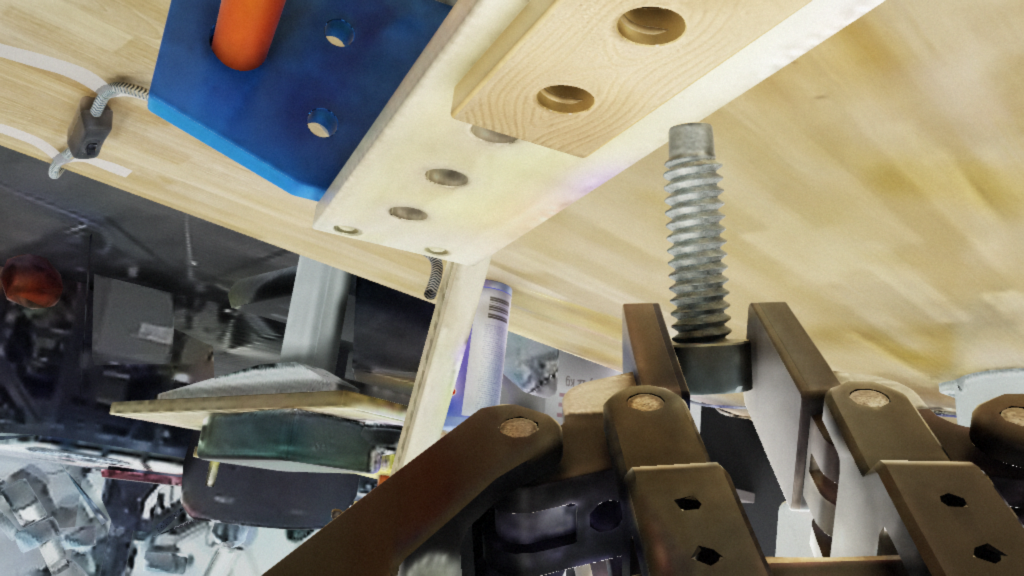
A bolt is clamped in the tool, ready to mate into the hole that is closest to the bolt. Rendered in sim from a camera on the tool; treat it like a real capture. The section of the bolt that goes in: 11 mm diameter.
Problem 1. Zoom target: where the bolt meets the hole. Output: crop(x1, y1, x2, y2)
crop(480, 0, 900, 420)
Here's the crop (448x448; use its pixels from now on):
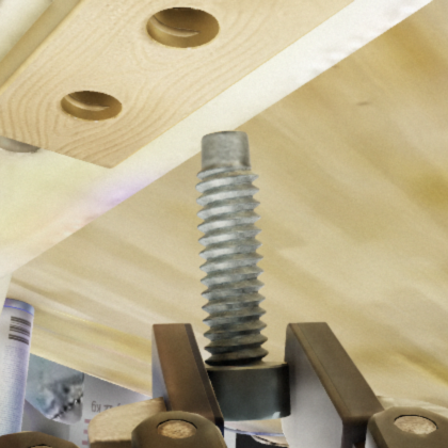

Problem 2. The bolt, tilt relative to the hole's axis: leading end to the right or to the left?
Left

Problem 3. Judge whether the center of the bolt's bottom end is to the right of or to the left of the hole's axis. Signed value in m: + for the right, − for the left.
0.0088

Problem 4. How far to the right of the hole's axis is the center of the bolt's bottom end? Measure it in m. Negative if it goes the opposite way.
0.0088

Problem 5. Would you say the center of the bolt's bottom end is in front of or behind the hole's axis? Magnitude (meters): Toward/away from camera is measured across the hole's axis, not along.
0.0012 m behind

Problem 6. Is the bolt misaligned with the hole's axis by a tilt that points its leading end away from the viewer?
No
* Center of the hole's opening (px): (182, 29)
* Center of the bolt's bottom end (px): (224, 134)
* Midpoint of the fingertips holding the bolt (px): (236, 372)
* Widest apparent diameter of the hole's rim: 73 px
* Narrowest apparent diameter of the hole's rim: 41 px
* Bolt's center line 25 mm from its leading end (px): (231, 272)
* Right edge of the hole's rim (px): (219, 29)
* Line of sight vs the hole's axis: 57°
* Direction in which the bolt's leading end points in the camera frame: [-0.05, -1.00, 0.02]
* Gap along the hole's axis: 0.0208 m
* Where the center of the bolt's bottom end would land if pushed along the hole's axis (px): (229, 33)
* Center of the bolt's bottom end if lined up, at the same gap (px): (175, 129)
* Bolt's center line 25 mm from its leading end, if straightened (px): (216, 264)
